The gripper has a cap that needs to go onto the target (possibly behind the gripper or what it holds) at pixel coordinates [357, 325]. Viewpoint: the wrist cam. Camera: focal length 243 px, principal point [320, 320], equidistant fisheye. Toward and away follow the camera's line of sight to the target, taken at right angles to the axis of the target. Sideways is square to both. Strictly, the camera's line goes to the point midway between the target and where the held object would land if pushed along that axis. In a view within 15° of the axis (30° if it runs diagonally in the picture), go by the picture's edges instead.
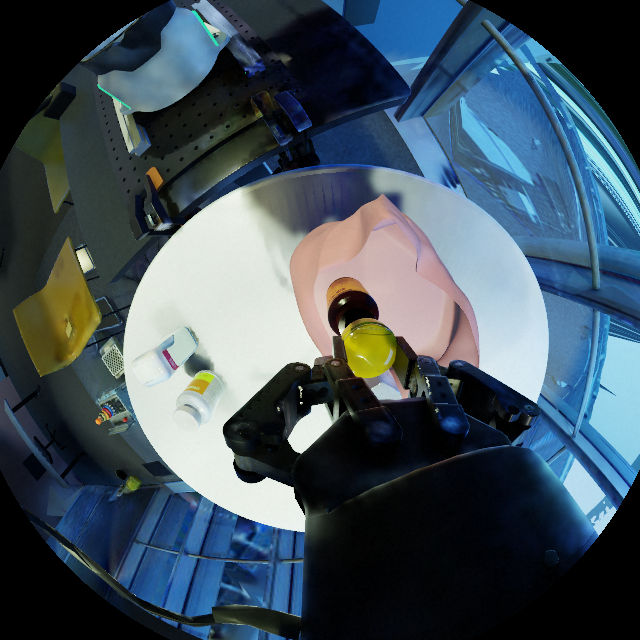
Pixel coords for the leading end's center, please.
[365, 345]
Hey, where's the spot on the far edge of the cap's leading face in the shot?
[374, 367]
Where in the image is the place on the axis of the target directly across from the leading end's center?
[363, 342]
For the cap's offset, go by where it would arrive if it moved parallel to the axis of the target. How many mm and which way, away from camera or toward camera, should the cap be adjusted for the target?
3.0 mm toward the camera.
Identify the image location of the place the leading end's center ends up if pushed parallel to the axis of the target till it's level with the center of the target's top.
[359, 328]
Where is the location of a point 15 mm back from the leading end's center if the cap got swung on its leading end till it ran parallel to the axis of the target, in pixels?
[369, 354]
